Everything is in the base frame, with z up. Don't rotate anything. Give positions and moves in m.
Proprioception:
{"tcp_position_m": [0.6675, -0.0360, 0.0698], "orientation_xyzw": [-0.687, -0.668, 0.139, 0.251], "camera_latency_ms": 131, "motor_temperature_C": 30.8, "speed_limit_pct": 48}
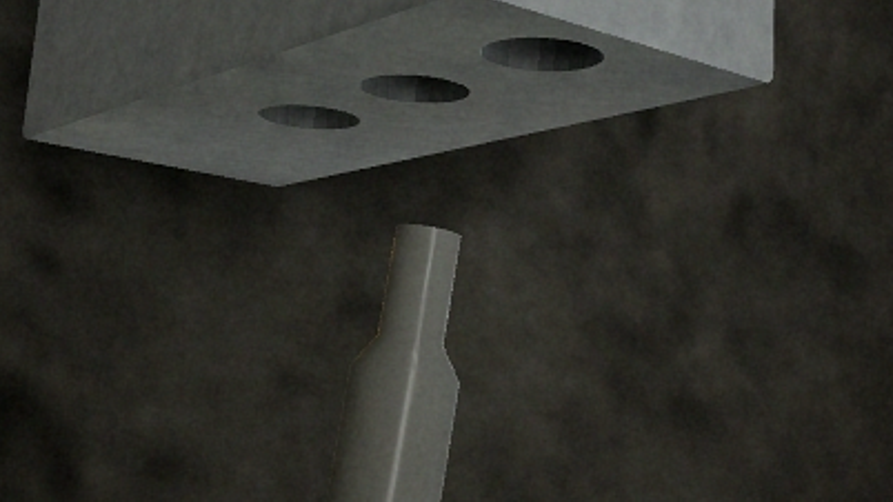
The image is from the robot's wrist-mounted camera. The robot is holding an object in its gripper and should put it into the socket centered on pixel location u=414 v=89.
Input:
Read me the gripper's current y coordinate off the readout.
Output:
-0.0360 m

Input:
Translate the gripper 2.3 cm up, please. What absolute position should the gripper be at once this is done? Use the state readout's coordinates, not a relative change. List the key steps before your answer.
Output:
Now at [0.6675, -0.0360, 0.0698]
Move by [0.0000, 0.0000, 0.0230]
x: 0.6675 + 0.0000 = 0.6675
y: -0.0360 + 0.0000 = -0.0360
z: 0.0698 + 0.0230 = 0.0928
=> [0.6675, -0.0360, 0.0928]
